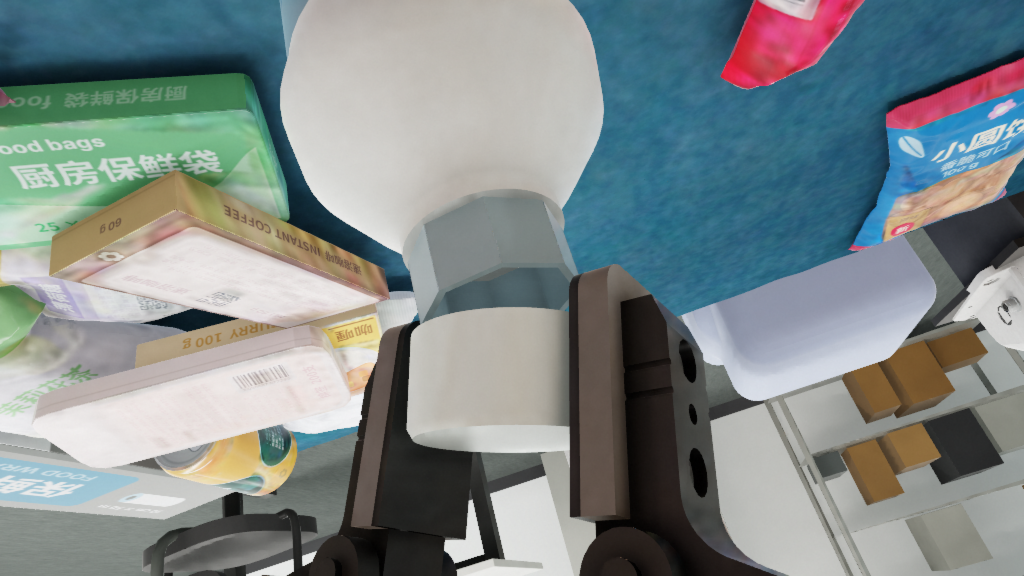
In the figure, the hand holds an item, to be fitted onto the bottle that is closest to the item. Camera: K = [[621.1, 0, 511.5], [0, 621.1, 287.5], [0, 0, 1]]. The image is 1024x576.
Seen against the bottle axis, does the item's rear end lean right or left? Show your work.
Leading end at (512, 340)
10 mm back along its center line: (513, 396)
If it were straight, that would be at (527, 392)
The difference has a component of 14.9 px left
At about 5.82 px/mm, that's 14.9 / 5.82 = 2.6 mm
Its rear end leans asin(2.6 / 10) = 15° that way, so its leading end points right
Final answer: left
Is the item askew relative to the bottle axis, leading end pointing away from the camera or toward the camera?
toward
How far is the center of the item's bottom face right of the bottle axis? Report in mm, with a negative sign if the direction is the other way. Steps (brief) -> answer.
Leading end at (512, 340), bottle at (503, 306)
Gap along the axis ≈ 6.7 mm
Pushed straight on, it lands at (503, 308)
Its miss has a component of 0.0 px right
Scale that way ≈ 5.46 px/mm
Offset = 0.0 / 5.46 = 0.0 mm
Final answer: 0.0
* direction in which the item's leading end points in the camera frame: [-0.01, -0.93, 0.36]
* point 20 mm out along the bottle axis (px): (532, 409)
